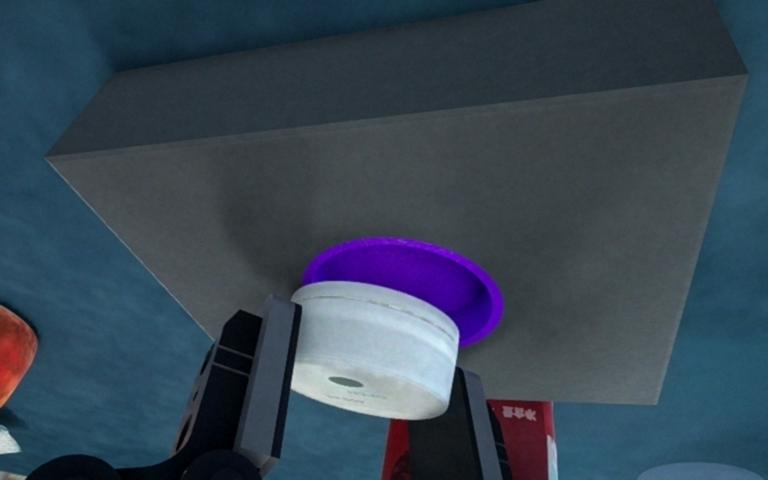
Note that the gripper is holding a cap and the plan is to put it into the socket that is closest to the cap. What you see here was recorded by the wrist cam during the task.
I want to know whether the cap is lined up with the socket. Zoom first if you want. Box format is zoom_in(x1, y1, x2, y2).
zoom_in(110, 50, 520, 460)
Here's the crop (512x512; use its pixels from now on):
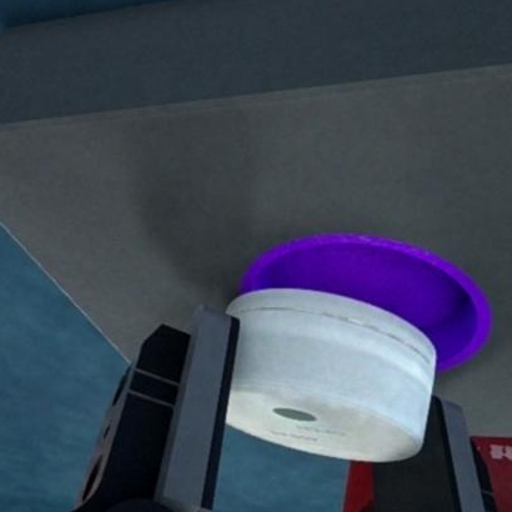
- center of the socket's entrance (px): [362, 315]
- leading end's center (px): [330, 337]
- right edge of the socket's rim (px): [474, 335]
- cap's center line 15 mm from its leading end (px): [312, 414]
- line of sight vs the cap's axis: 69.2 degrees
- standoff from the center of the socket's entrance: 3.7 mm
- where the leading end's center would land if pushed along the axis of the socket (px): [333, 321]
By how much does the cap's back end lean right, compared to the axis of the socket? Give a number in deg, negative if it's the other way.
-2.7
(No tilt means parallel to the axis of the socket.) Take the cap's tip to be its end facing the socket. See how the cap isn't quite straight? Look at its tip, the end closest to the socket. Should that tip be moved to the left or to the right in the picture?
Left
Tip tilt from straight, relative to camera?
9.8° toward the camera.
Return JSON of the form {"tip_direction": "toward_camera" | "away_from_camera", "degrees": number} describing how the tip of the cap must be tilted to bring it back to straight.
{"tip_direction": "away_from_camera", "degrees": 9.8}
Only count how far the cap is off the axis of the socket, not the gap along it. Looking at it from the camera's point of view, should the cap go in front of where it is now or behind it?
front
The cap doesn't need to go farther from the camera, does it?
No, it doesn't.
